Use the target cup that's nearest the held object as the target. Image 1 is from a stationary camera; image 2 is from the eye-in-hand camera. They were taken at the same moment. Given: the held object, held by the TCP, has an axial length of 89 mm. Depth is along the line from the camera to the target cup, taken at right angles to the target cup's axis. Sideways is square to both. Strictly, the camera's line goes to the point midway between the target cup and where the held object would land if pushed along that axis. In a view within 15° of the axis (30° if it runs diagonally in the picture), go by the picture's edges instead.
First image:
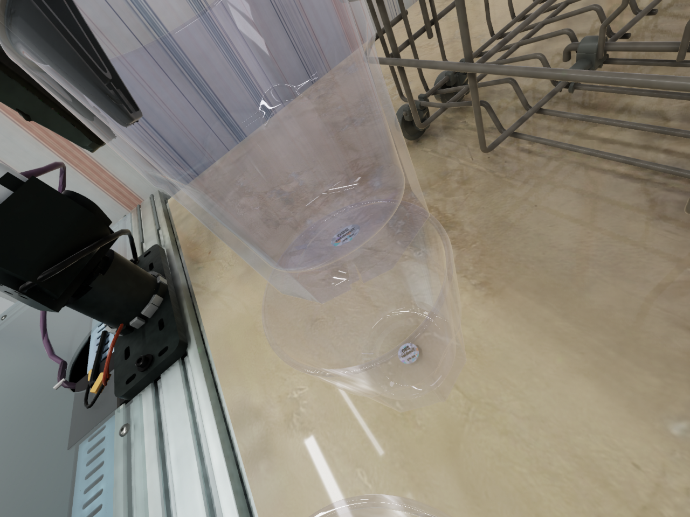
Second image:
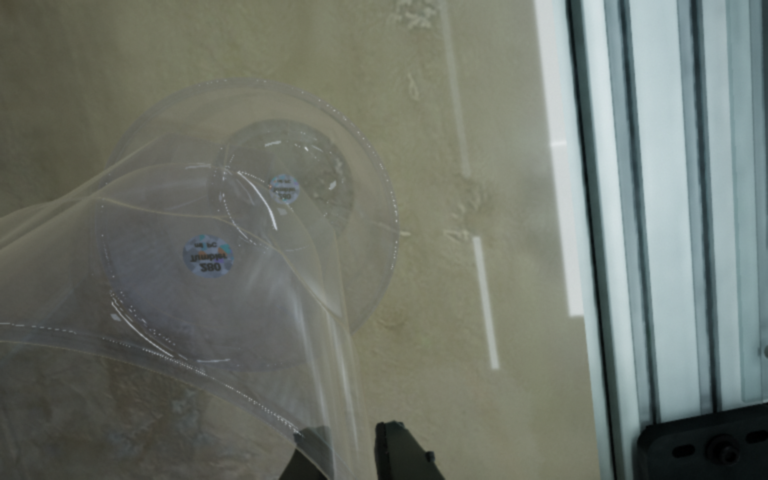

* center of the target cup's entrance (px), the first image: (346, 272)
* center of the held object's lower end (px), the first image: (349, 241)
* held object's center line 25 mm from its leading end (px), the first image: (313, 187)
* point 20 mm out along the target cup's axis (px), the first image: (323, 241)
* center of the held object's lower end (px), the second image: (210, 250)
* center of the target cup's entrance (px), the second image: (248, 233)
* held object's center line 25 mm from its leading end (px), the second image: (186, 305)
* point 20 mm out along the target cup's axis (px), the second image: (234, 251)
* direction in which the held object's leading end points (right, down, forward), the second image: [-0.04, -0.46, 0.89]
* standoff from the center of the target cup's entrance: 11.2 mm
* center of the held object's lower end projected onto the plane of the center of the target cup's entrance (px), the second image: (220, 240)
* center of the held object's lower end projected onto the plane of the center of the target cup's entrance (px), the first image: (360, 258)
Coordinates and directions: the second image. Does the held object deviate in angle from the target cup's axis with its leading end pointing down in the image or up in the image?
up
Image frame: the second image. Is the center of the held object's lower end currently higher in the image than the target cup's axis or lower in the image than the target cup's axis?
lower
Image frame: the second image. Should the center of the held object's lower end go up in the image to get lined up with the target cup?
yes
